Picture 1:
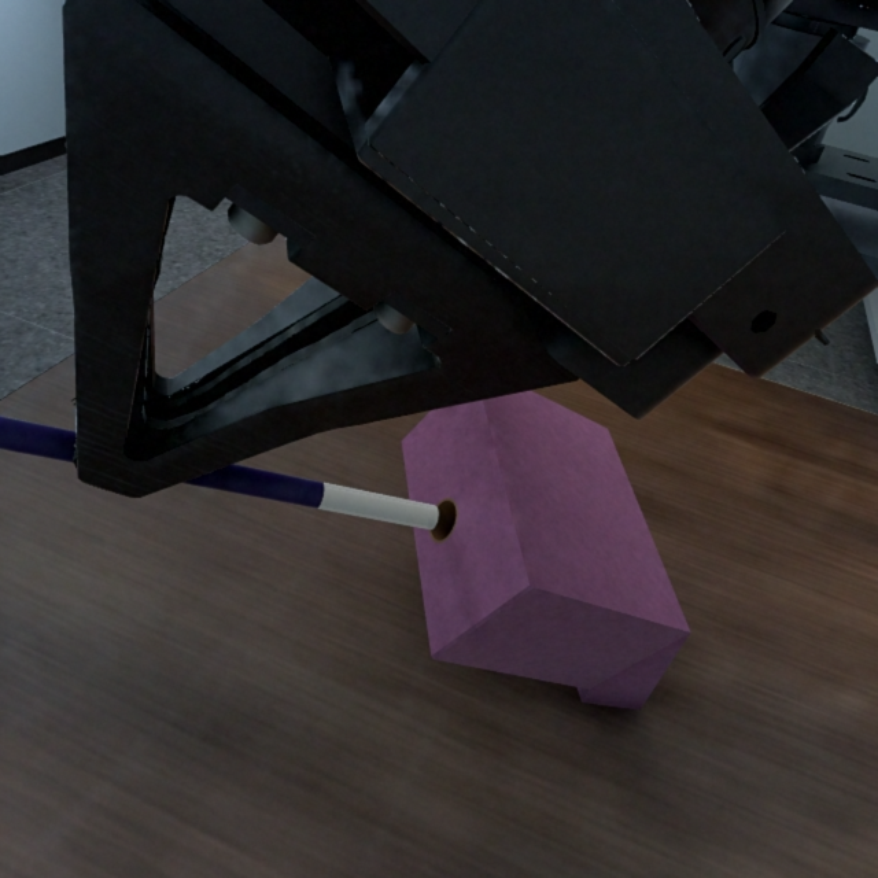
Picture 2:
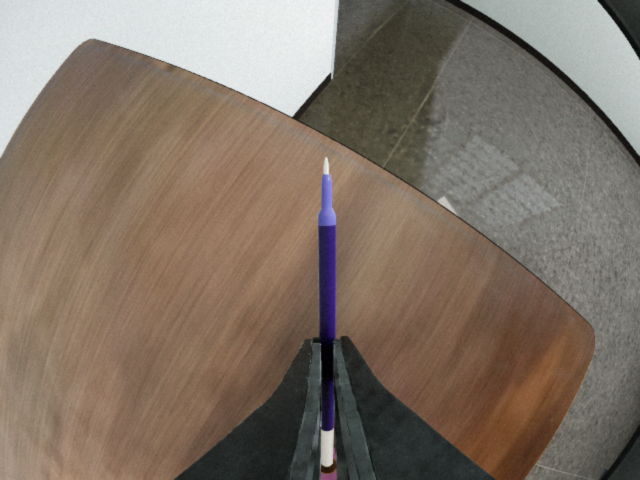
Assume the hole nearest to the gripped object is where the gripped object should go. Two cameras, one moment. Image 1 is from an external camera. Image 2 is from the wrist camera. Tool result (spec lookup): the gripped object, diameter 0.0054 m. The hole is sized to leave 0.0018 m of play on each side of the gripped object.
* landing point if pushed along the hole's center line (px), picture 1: (442, 520)
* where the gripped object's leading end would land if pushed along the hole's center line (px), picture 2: (326, 464)
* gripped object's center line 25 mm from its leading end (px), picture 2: (327, 428)
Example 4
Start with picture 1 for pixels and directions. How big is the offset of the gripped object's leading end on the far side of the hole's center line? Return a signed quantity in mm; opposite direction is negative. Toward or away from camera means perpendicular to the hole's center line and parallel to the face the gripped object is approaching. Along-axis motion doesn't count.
0.2
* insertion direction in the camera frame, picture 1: [0.79, 0.32, 0.52]
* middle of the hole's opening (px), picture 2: (326, 465)
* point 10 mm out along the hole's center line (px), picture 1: (406, 508)
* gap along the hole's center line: 2.9 mm
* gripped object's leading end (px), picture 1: (432, 517)
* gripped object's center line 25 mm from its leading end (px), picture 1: (324, 496)
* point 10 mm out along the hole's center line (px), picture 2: (326, 455)
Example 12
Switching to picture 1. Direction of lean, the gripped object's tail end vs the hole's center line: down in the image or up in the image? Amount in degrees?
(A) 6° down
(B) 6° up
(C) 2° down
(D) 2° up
A
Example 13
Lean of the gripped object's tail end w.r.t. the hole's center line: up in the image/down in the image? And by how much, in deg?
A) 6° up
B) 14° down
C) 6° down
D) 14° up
C
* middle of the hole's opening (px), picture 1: (443, 520)
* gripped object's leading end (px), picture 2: (326, 462)
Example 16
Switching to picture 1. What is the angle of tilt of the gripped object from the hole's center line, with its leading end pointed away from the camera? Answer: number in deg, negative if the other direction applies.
-6
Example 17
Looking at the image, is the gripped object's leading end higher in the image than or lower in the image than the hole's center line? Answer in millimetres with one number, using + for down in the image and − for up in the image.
0.2
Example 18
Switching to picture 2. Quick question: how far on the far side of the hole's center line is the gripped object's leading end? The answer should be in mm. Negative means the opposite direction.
0.2
